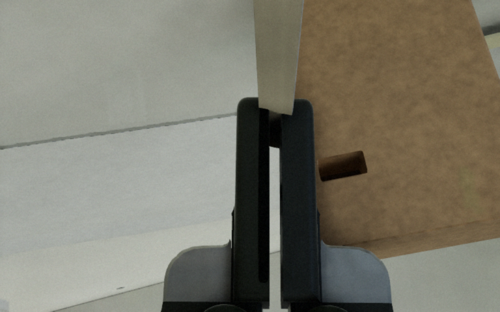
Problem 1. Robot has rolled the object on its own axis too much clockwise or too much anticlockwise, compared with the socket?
clockwise

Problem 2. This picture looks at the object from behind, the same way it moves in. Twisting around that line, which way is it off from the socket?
Clockwise.

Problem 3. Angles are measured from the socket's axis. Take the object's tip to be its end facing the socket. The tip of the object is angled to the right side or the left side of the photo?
It is angled to the left side.

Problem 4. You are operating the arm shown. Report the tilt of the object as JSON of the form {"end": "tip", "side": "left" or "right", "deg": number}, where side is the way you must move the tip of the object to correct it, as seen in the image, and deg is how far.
{"end": "tip", "side": "right", "deg": 6.4}

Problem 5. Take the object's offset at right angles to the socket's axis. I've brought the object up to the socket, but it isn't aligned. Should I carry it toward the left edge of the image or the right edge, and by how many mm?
The right edge, 14.6 mm

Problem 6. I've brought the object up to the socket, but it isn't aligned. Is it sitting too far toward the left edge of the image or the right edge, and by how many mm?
The left edge, 14.6 mm

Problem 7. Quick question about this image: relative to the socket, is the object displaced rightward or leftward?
It's displaced leftward.

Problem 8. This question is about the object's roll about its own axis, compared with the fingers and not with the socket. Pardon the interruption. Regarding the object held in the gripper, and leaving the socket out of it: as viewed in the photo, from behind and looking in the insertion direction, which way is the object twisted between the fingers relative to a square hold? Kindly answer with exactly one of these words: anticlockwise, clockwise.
clockwise

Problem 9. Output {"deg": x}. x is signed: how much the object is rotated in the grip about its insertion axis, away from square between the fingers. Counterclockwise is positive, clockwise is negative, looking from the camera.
{"deg": -12.1}

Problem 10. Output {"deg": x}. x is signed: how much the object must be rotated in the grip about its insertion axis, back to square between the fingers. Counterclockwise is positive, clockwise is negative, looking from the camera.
{"deg": 12.1}

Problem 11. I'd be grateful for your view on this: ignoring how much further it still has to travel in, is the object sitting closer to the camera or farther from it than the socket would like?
farther
